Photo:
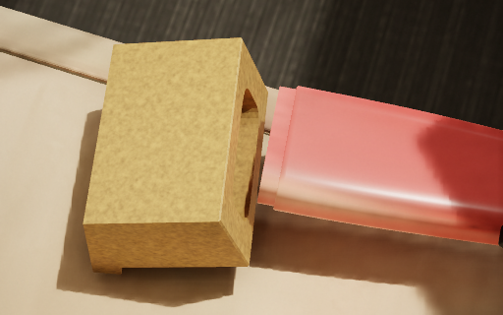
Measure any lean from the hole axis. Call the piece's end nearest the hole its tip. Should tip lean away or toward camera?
away

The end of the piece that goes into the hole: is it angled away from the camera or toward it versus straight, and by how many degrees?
Toward the camera, 16°

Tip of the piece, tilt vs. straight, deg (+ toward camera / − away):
16°

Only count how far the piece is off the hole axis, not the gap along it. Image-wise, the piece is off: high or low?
High

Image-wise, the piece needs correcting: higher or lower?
Lower

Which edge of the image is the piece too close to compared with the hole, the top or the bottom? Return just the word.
top

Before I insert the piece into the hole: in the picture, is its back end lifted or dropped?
Dropped

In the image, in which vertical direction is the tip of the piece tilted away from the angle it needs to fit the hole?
Up
